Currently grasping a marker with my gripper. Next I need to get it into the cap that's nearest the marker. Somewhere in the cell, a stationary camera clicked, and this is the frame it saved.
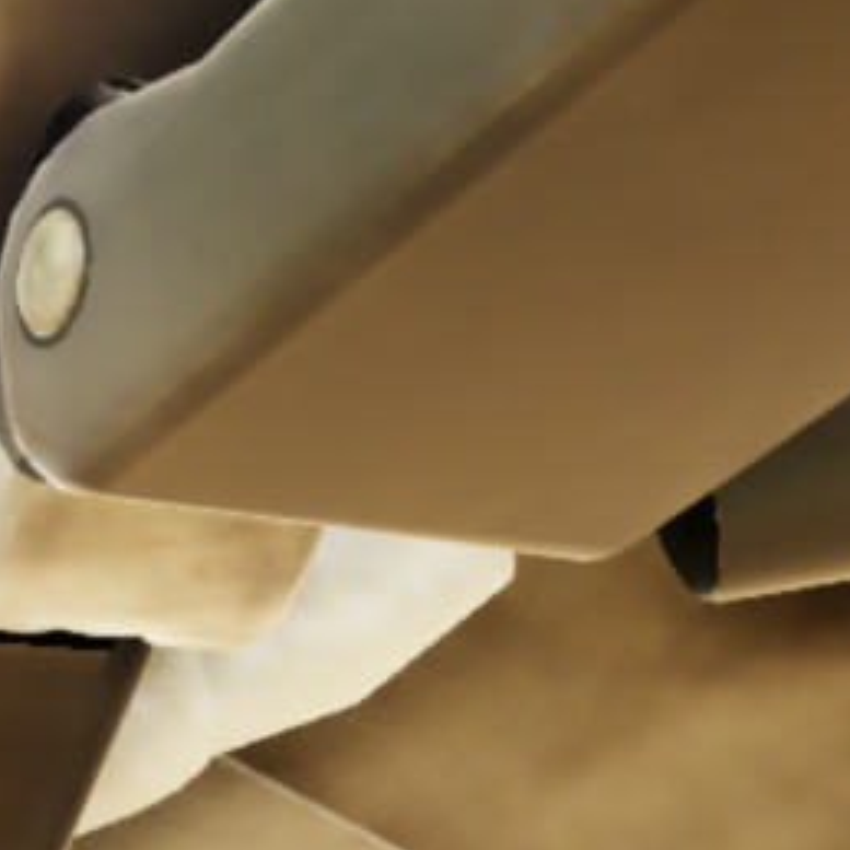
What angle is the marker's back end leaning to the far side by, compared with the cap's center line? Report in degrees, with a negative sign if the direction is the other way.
-5.9

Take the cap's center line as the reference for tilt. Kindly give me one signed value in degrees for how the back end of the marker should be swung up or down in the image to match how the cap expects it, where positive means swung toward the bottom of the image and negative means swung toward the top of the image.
-4.7°

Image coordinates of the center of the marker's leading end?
(480, 511)

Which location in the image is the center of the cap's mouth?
(673, 463)

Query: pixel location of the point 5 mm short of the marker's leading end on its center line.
(394, 542)

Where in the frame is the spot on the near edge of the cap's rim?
(709, 454)

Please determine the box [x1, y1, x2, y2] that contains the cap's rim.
[625, 331, 724, 596]

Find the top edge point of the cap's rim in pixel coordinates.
(637, 330)

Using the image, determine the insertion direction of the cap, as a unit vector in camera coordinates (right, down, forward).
[0.96, -0.24, 0.15]

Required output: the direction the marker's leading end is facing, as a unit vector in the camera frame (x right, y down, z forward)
[0.92, -0.30, 0.25]

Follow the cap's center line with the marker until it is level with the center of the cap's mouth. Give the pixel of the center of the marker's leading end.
(674, 460)

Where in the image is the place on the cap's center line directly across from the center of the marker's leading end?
(479, 514)

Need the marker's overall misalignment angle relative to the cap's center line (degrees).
7.5°
